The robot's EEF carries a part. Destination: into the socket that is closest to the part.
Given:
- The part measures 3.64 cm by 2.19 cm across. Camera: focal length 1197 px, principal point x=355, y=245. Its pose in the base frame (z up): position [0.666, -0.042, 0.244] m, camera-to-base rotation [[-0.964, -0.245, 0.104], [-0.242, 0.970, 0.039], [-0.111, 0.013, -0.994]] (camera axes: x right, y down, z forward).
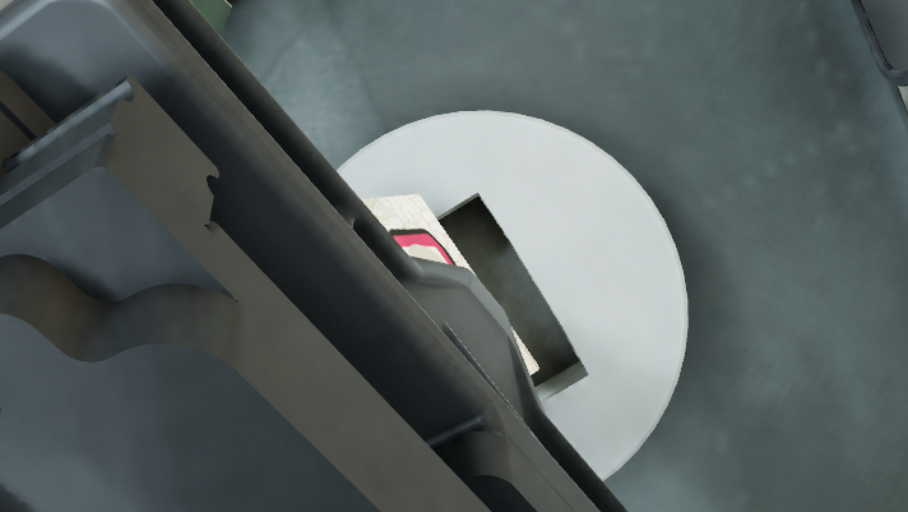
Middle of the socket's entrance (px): x=478, y=315
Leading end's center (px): x=431, y=313
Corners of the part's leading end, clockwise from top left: x=330, y=262, x=419, y=193, x=540, y=368, x=444, y=433
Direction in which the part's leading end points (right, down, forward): [0.38, -0.07, 0.92]
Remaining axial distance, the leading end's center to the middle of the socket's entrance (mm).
Can't tell exactly from nearly end-on: probably 0 to 20 mm. A look from the side would settle it.
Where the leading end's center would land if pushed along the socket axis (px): x=433, y=311
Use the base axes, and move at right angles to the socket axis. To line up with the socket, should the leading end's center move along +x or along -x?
-x
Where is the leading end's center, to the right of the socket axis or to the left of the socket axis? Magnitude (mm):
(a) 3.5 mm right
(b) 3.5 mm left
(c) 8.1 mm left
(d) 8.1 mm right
c
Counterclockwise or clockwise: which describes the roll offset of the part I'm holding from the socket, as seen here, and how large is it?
Counterclockwise, 5°.
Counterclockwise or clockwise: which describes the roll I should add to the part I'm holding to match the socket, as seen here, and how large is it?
Clockwise, 5°.
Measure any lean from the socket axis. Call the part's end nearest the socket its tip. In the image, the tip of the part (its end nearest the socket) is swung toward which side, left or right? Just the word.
right
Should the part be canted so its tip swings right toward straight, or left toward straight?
Left
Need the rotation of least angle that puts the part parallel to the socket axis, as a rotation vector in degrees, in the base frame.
[7, -15, 0]
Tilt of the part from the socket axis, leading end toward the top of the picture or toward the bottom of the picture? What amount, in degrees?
Up, 3°
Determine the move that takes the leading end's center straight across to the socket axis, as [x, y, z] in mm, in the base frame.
[-8.0, -1.3, 0.0]
